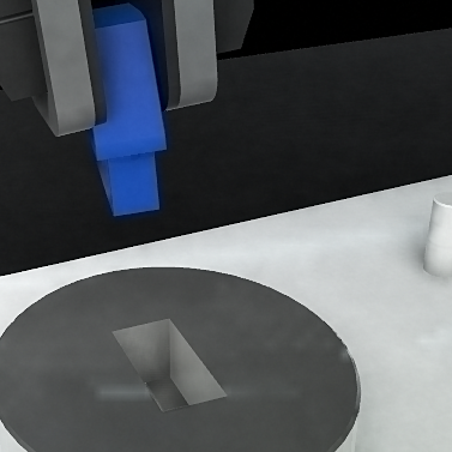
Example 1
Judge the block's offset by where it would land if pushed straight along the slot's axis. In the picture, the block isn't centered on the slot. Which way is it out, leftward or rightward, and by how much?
Leftward, 5.6 mm

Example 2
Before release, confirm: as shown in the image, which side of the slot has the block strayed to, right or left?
Left

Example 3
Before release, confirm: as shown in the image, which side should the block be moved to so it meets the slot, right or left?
Right

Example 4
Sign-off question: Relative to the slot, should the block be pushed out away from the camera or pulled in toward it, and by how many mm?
Out away from the camera, 1.8 mm

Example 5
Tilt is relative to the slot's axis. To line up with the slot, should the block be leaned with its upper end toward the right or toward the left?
Its upper end should be leaned toward the right.

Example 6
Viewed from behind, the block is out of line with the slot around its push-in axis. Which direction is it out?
Clockwise
